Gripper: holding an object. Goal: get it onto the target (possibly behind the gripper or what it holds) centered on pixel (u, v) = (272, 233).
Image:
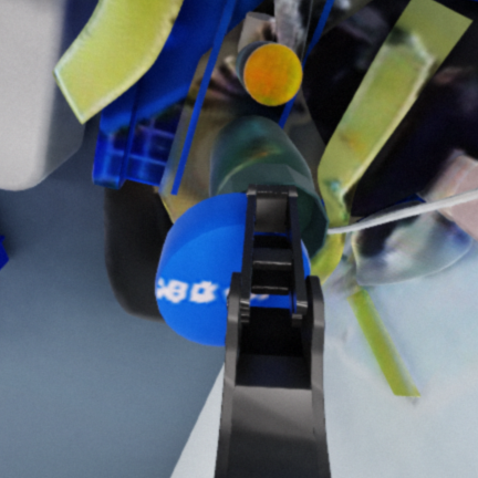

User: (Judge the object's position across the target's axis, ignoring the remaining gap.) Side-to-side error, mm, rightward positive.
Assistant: -23.7 mm
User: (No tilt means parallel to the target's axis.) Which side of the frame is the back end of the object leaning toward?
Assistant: Right
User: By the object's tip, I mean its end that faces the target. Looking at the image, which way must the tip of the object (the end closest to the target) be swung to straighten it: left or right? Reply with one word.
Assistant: right
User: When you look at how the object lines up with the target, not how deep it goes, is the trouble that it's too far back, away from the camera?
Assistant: Yes
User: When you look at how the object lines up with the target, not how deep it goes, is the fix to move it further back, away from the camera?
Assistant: No
